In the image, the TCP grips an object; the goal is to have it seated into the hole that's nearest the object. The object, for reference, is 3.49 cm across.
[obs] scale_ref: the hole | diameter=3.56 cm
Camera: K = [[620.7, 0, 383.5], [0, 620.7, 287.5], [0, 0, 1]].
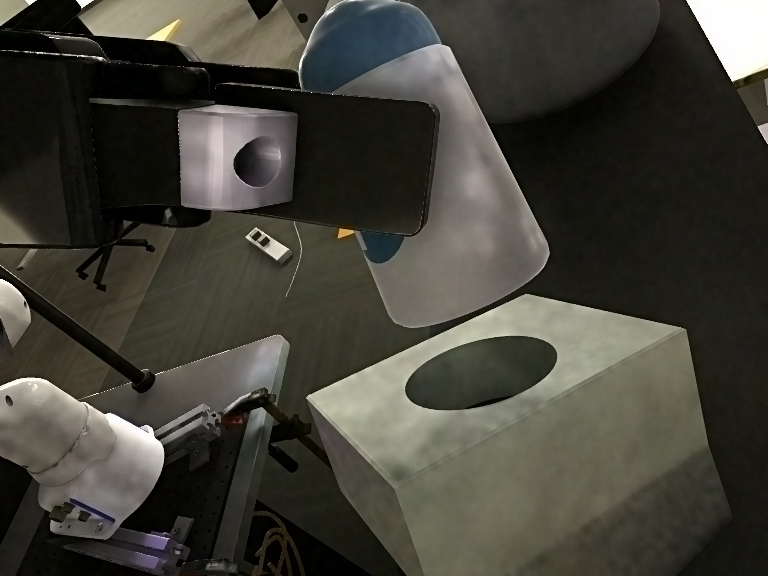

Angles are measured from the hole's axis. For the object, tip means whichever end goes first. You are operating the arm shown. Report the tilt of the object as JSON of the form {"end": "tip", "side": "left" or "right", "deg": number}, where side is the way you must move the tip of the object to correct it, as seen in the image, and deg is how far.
{"end": "tip", "side": "left", "deg": 8.2}
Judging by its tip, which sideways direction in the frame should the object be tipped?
Left
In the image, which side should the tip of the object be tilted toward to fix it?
Left
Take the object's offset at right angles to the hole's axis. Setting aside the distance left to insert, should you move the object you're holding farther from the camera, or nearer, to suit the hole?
Farther
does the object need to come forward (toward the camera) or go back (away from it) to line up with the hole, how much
back, 10.6 mm
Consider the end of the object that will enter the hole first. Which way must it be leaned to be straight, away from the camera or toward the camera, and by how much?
Away from the camera, 3.3°
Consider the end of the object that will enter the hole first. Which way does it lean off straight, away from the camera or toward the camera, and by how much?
Toward the camera, 3.3°
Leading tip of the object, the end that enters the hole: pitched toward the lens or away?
Toward the lens
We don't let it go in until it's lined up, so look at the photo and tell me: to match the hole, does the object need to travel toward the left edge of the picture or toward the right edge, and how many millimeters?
Toward the left edge, 3.2 mm
